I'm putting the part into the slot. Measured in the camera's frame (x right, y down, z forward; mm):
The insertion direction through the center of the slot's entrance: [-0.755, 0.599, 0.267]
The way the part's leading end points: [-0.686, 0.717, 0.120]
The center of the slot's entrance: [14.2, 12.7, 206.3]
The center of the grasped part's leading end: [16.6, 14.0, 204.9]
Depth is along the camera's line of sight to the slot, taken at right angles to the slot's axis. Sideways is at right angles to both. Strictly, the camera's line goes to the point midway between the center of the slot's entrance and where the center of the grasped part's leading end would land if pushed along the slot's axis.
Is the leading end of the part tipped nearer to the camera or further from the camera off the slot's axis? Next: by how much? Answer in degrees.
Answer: nearer, 8 deg
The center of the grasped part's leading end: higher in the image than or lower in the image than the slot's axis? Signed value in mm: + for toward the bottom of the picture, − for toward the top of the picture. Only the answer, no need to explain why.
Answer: 2.6
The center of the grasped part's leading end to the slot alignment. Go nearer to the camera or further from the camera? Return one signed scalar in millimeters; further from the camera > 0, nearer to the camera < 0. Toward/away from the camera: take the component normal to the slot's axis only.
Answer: 0.8
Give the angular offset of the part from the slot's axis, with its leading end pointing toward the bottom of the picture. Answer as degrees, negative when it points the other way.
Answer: 9
